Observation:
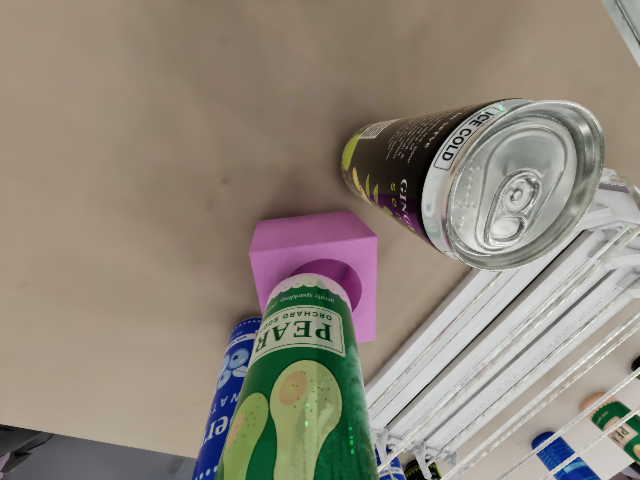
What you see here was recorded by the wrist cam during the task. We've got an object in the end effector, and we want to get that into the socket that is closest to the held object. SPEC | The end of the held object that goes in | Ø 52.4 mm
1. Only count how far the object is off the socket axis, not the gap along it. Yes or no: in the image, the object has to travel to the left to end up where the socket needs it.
No
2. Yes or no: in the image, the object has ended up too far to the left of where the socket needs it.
Yes
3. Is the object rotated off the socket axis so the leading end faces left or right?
Right
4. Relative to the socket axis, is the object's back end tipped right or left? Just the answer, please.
Left
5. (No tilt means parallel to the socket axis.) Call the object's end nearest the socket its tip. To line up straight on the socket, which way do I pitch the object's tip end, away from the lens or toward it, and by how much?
Away from the lens, 2°
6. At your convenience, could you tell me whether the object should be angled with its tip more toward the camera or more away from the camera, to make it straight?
Away
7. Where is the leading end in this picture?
[309, 302]
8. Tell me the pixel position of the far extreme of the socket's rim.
[329, 325]
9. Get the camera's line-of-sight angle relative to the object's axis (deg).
40°
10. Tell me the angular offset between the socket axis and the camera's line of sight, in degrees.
36°
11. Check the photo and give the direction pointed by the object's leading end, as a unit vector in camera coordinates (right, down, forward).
[0.00, -0.43, 0.90]
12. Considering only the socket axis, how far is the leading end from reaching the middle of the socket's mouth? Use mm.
6.7 mm
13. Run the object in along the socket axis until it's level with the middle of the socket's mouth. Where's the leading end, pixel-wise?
[308, 296]
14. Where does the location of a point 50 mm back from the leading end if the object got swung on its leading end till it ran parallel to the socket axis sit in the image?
[321, 368]
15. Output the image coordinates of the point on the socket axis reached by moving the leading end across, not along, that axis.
[324, 300]
